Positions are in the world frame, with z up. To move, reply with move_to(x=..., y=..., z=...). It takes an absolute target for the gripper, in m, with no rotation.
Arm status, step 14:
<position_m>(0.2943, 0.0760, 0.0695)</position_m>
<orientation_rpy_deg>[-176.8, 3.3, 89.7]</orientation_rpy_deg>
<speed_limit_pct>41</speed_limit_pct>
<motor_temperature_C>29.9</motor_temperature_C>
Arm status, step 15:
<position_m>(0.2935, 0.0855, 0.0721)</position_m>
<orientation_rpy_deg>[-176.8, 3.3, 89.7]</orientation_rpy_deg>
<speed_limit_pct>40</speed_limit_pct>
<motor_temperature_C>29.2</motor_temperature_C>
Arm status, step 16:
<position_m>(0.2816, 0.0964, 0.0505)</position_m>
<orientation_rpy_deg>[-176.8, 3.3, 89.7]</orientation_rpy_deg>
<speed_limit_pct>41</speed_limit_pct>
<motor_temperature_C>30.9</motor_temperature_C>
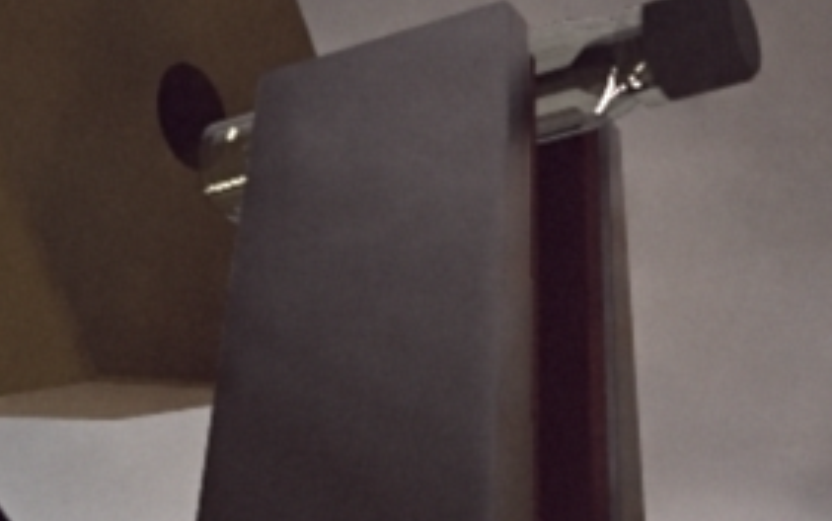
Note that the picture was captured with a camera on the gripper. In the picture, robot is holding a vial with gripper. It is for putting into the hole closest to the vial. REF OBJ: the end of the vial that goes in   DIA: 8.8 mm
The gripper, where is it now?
(0.2816, 0.0964, 0.0505)
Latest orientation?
[-176.8, 3.3, 89.7]
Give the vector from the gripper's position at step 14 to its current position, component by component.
(-0.0127, 0.0204, -0.0190)
